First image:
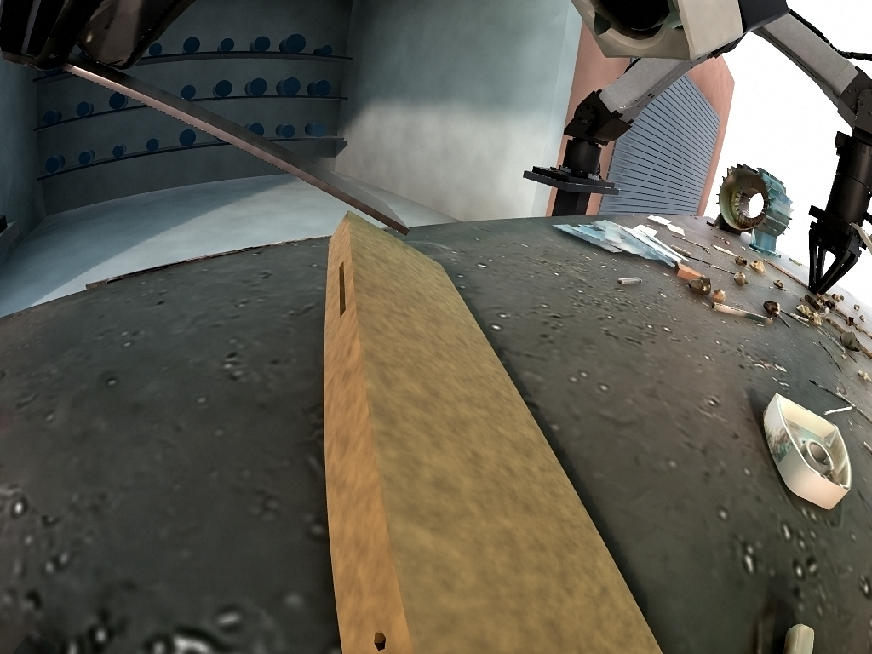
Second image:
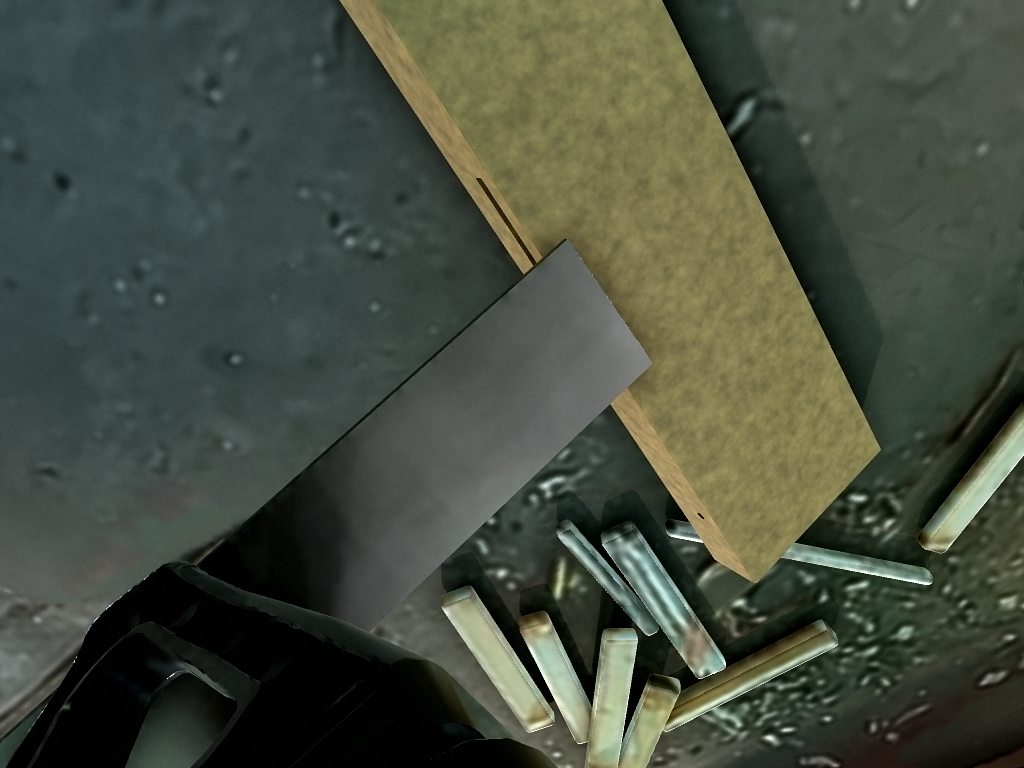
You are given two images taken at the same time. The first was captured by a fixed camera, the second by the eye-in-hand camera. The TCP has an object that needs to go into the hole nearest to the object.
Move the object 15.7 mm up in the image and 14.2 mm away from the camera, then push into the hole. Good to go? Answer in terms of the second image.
Not yet. Roll the object 4.4° clockwise, as seen from its back end. Then make that move, and push it straight in.
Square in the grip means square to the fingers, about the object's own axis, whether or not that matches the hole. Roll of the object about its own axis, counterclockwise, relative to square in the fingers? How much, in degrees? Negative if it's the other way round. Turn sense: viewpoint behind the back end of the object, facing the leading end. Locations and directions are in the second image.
5.4
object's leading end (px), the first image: x=394, y=217
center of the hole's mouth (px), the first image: x=341, y=285
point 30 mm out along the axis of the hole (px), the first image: x=214, y=220
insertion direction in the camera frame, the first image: [0.78, 0.40, 0.48]
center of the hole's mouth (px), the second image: x=519, y=241
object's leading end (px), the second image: x=610, y=302
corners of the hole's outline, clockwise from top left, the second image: x=475, y=177, x=481, y=178, x=561, y=300, x=554, y=298
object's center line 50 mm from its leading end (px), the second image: x=339, y=551
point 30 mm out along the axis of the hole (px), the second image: x=374, y=368
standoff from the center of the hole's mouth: 0.8 mm
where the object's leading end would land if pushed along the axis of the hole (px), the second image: x=614, y=299
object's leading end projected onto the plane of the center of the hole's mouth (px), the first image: x=398, y=219
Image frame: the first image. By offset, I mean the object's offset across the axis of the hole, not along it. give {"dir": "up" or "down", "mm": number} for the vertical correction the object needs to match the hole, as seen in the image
{"dir": "down", "mm": 16.4}
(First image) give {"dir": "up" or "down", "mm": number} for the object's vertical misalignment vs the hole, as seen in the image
{"dir": "up", "mm": 16.4}
